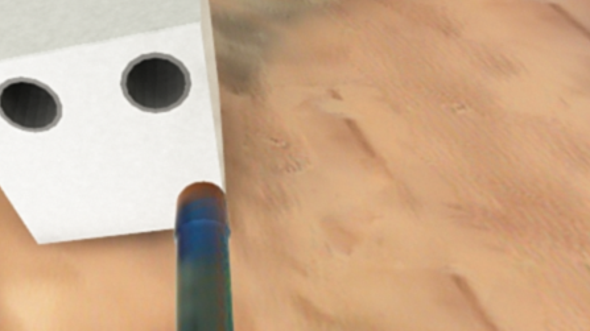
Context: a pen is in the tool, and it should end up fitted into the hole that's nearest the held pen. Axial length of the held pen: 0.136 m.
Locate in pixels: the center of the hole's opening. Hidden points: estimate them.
[155, 84]
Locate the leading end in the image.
[201, 193]
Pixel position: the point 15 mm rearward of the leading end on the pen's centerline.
[203, 270]
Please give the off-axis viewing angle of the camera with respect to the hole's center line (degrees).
37.1
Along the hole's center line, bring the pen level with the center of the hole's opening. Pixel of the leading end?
[197, 69]
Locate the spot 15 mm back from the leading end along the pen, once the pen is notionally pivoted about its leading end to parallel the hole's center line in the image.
[204, 270]
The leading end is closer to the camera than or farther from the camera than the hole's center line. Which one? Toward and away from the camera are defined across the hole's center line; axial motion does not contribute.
Closer
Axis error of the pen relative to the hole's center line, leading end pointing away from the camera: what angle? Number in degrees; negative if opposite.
-0.1
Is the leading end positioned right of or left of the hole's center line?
Right
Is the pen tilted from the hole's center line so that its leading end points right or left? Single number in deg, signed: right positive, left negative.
+0.3
